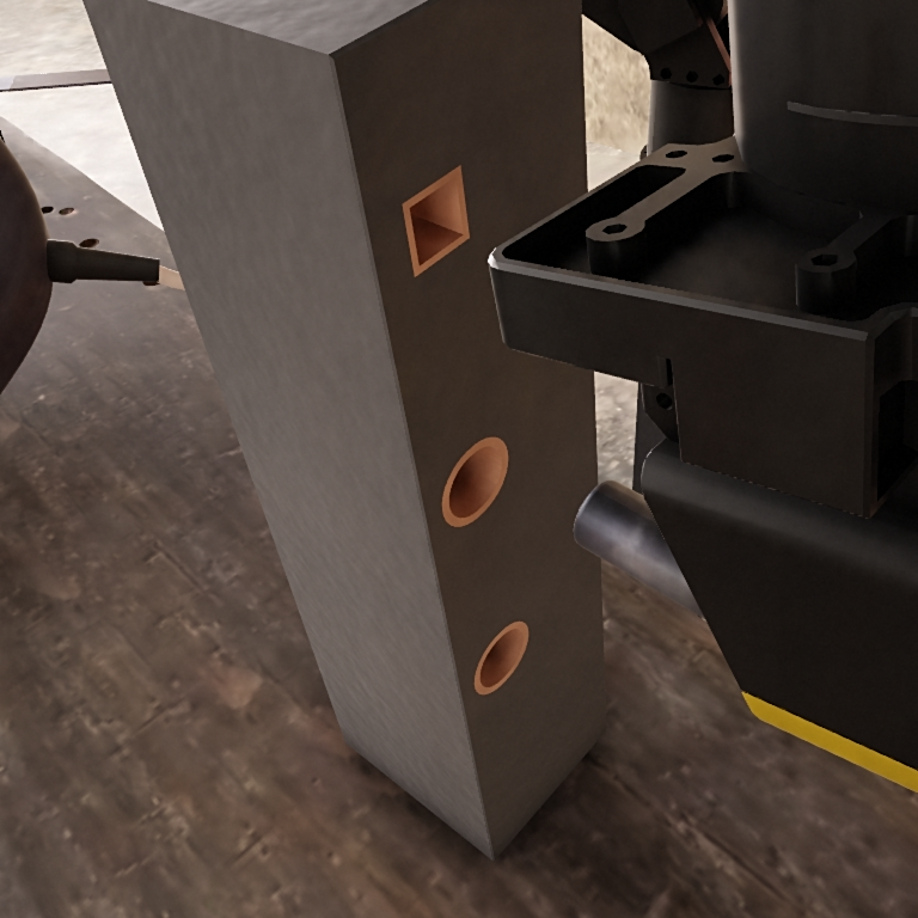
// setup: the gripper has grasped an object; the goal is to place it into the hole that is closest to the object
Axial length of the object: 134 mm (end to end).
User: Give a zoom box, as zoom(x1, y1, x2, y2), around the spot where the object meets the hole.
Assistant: zoom(310, 280, 680, 650)
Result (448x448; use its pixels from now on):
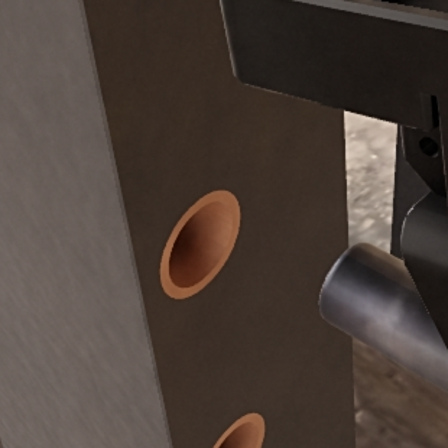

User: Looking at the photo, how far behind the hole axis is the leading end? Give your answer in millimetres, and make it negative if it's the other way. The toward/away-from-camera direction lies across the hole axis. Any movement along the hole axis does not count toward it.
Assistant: 2

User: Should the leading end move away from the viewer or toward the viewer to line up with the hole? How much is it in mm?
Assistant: 2 mm toward

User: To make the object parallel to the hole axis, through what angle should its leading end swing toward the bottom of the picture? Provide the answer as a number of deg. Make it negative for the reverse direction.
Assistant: 0

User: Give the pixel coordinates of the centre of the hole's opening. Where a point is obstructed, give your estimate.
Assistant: [201, 245]

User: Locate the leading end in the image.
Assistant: [343, 279]

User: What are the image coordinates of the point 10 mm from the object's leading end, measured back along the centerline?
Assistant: [397, 308]

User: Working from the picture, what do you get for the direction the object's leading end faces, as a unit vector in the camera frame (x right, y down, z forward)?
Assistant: [-0.75, -0.42, 0.52]

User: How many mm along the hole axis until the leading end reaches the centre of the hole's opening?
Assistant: 24 mm

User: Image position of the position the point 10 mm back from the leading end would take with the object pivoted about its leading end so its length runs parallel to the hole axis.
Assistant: [396, 308]

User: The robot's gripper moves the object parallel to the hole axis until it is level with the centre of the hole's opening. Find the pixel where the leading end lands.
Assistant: [223, 215]

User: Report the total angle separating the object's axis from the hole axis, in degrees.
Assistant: 1
